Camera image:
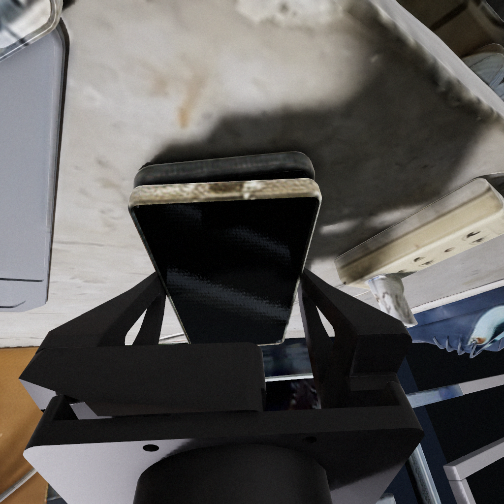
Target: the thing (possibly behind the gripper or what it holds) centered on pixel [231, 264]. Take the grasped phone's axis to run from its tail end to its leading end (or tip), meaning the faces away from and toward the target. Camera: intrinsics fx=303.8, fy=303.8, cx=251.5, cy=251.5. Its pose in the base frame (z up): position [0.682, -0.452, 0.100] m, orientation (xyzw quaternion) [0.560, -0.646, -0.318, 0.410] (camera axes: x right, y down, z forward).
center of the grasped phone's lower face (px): (233,284)
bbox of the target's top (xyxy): [126, 164, 321, 312]
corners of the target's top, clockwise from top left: (126,184), (321,164), (276,298), (188,312)
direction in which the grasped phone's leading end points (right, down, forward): [-0.08, -0.80, 0.59]
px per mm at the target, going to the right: 1.5
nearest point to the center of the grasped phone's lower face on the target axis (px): (235,287)
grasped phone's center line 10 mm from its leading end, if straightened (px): (235,299)
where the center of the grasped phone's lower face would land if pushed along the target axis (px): (229,261)
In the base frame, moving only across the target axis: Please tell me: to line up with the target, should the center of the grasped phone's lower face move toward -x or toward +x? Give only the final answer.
-x
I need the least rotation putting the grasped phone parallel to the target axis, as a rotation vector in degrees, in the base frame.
[5, -9, 0]
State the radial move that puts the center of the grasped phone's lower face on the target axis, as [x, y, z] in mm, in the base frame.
[-4.8, -0.7, 0.0]
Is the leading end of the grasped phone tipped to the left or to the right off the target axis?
right
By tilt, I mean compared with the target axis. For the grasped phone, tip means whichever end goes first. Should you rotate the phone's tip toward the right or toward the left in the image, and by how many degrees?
Toward the left, 5°
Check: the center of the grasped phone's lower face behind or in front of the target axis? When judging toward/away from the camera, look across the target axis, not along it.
in front
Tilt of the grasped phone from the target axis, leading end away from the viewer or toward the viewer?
away
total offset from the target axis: 4.8 mm
